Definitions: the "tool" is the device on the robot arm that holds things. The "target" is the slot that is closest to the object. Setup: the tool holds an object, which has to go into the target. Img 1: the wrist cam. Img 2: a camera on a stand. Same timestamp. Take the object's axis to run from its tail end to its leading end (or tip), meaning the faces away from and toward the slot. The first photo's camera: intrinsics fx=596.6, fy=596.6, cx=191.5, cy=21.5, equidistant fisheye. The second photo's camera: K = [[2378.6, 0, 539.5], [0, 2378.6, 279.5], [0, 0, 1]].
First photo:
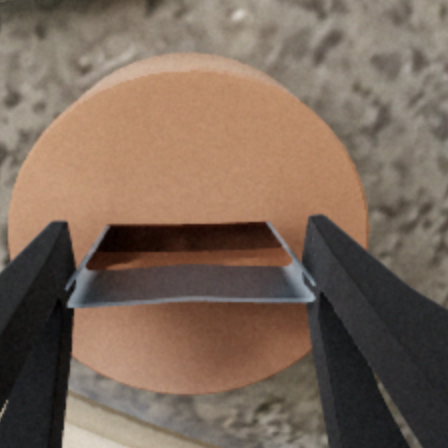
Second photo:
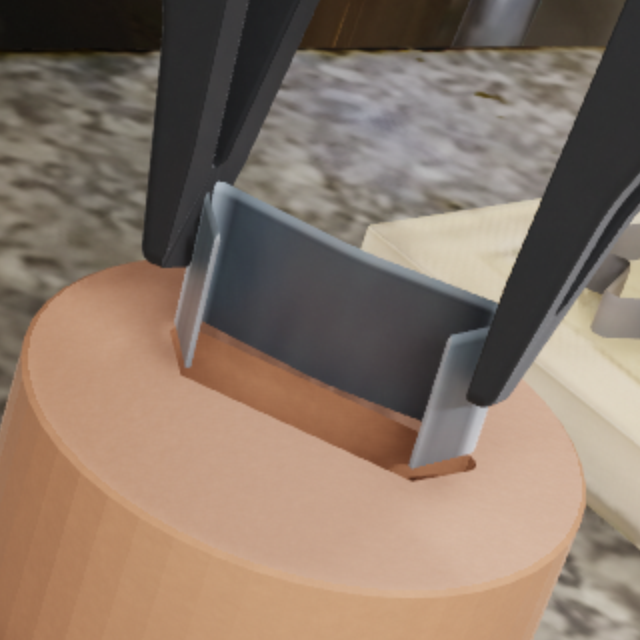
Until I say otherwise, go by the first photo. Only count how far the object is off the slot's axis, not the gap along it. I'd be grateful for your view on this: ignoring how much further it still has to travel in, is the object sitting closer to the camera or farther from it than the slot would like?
closer

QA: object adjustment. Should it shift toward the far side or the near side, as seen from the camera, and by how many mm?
Far side, 1.8 mm

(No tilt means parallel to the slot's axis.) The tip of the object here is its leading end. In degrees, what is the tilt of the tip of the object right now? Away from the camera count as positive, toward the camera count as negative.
+9.2°

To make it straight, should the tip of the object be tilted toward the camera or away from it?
The tip should be tilted 9.2° toward the camera.

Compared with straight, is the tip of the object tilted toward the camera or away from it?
The tip is tilted 9.2° away from the camera.
